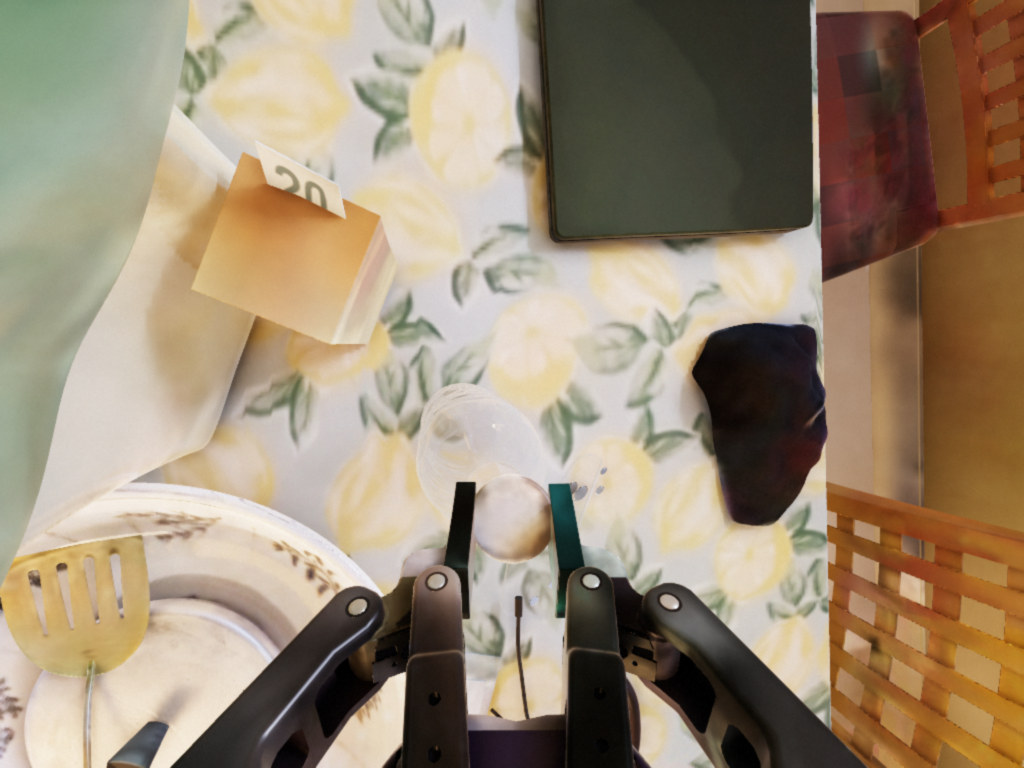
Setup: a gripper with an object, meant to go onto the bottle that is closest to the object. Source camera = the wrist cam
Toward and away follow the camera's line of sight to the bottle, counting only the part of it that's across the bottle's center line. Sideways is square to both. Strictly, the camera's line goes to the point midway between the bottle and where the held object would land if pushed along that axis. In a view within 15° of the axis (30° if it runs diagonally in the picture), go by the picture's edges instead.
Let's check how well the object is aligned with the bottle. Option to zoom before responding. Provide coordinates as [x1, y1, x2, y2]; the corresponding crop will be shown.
[420, 440, 570, 590]
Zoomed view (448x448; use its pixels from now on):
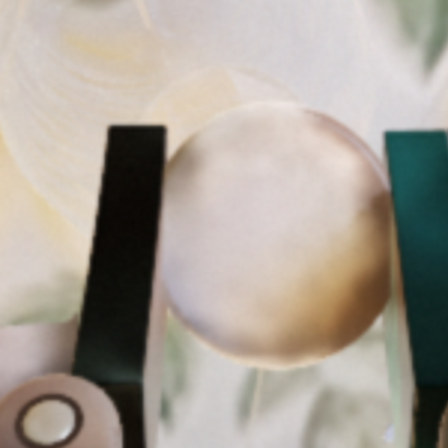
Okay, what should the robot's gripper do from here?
Swing the object's tail end 3° right and 16° farther from the camera, pivoting on its leading end. Shift the object 2.0 mm left and 4.2 mm closer to the camera. Then slide it straight on.
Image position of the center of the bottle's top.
x=237, y=183
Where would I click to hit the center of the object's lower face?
x=274, y=221
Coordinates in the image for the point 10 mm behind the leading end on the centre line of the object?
x=275, y=232
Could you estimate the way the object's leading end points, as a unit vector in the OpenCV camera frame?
[-0.01, 0.15, 0.99]
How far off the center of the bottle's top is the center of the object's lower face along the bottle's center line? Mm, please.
5.8 mm
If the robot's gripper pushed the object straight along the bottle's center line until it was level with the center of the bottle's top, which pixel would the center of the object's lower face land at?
x=266, y=204
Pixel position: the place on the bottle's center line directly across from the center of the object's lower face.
x=244, y=199
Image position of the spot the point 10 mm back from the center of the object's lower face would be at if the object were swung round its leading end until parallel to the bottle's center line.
x=290, y=253
